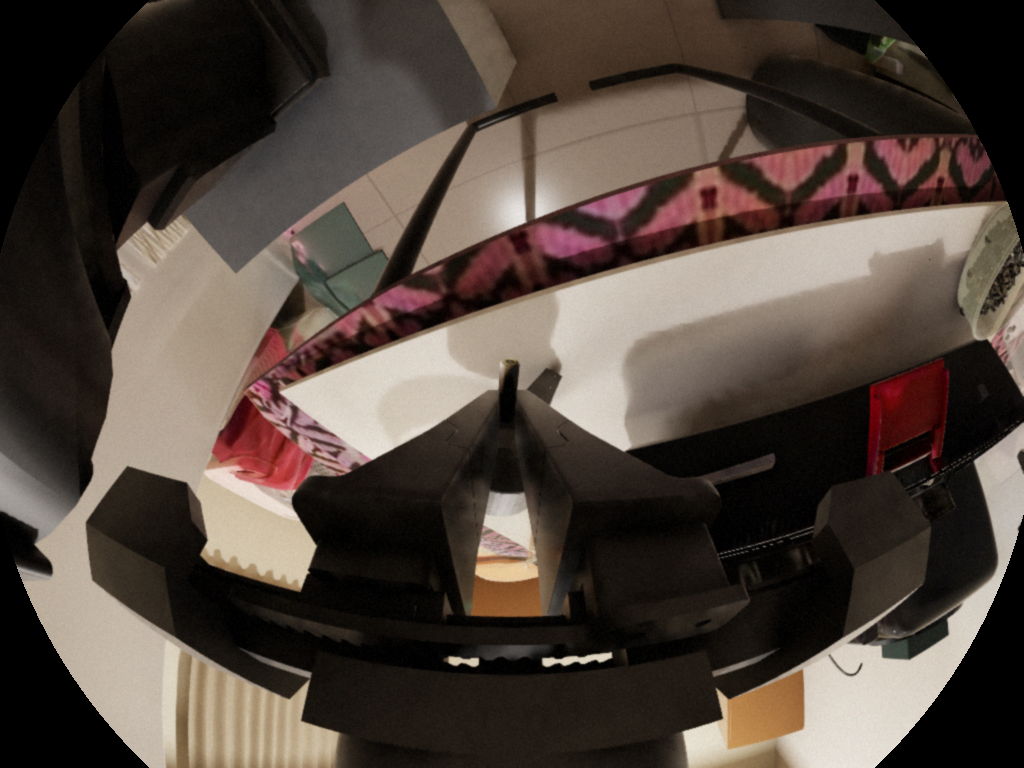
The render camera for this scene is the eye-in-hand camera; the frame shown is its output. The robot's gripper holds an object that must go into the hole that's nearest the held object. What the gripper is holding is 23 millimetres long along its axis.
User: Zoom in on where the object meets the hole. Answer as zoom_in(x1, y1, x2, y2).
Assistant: zoom_in(440, 340, 580, 480)
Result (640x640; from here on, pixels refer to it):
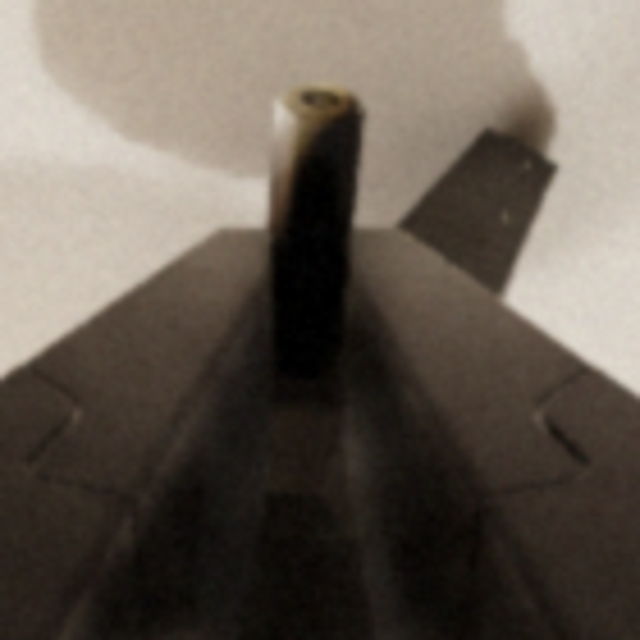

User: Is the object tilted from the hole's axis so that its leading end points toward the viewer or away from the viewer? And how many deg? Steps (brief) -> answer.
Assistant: If it were straight, the object would be seen about 33° from end-on
It's seen about 54° from end-on
Its rear end leans 54 - 33 = 21° away from the viewer, so its leading end points toward the viewer
=> Toward, 21 deg

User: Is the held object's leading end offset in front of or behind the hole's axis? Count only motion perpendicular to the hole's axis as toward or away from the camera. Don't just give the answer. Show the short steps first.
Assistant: Leading end at [298, 361], hole at [306, 468]
Gap along the axis ≈ 6.0 mm
Pushed straight in, it lands at [289, 400]
Its miss has a component of 62.0 px away from the viewer
Scale that way ≈ 10.67 px/mm
Offset = 62.0 / 10.67 = 5.8 mm
=> Behind
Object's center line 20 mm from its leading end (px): [317, 137]
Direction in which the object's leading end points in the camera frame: [-0.08, 0.85, 0.51]
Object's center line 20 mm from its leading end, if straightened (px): [334, 206]
